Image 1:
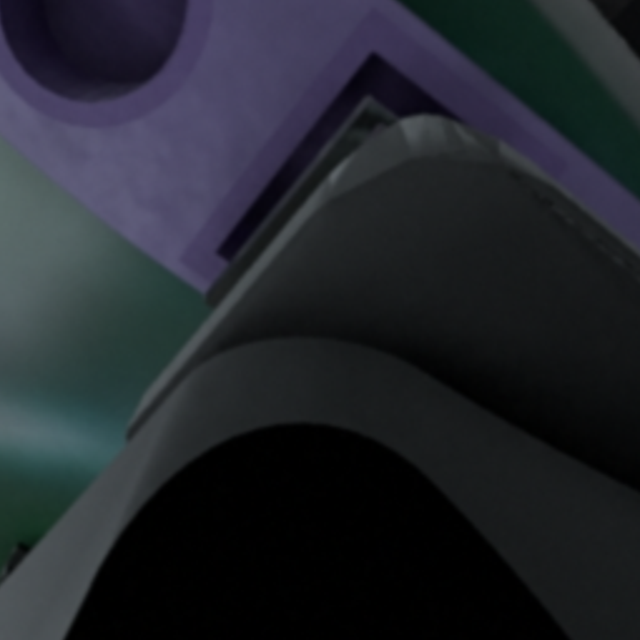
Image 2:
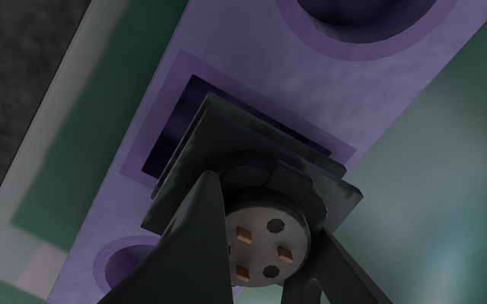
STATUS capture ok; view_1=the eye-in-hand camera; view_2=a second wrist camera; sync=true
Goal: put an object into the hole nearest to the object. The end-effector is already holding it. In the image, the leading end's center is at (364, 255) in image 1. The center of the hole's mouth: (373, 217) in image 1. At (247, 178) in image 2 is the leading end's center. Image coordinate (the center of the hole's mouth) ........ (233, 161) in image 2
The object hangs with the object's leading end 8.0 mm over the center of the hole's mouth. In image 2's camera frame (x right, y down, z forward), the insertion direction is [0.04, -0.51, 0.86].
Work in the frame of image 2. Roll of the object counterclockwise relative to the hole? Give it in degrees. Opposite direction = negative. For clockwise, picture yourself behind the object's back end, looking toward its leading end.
-1
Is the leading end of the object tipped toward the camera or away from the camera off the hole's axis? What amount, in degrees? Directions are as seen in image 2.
away, 6°
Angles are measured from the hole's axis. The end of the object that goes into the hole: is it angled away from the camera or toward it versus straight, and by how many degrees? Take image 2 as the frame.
Away from the camera, 6°
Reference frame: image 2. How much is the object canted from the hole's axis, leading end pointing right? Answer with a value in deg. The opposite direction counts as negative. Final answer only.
-5
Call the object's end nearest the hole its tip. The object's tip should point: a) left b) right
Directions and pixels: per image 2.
b
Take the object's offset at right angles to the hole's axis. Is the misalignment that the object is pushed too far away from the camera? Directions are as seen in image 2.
Yes
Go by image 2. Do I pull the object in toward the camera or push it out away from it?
Pull it in toward the camera, 1.2 mm.
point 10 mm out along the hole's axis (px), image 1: (377, 236)
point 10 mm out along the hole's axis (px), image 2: (231, 177)
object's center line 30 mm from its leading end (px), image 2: (254, 235)
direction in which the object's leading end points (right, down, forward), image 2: [-0.05, -0.43, 0.90]
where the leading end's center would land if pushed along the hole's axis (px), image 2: (248, 166)
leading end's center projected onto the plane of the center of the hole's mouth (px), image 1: (362, 239)
